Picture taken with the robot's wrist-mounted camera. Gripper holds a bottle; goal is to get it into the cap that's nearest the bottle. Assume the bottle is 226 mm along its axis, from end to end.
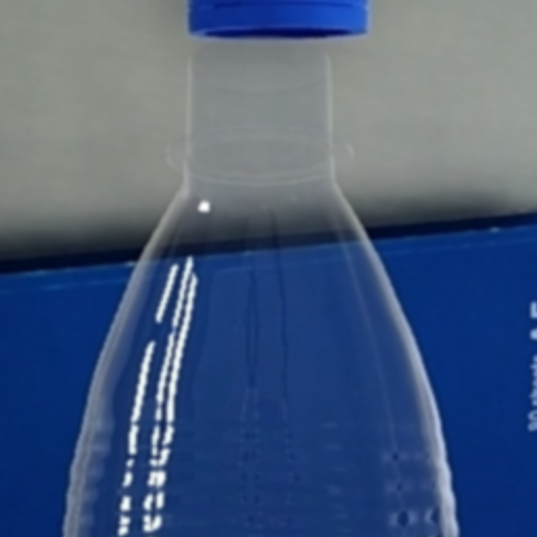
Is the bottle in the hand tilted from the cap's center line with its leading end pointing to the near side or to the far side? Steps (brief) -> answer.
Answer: If it were straight, the bottle would be seen about 88° from end-on
It's seen about 67° from end-on
Its rear end leans 88 - 67 = 21° to the near side, so its leading end points to the far side
Answer: Far side

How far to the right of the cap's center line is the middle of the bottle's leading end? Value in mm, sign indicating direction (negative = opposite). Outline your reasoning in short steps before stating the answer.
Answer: Leading end at [259, 65], cap at [277, 33]
Gap along the axis ≈ 5.6 mm
Pushed straight in, it lands at [259, 33]
Its miss has a component of 18.7 px left
Scale that way ≈ 5.69 px/mm
Offset = 18.7 / 5.69 = 3.3 mm
Answer: -3.3

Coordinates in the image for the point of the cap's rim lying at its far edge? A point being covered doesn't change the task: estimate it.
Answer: [277, 38]

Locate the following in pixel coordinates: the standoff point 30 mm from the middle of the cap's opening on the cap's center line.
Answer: [277, 202]

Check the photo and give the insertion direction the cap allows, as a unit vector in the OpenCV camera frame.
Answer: [-0.01, -0.99, -0.14]

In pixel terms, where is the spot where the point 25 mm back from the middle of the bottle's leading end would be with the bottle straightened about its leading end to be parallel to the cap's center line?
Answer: [259, 205]
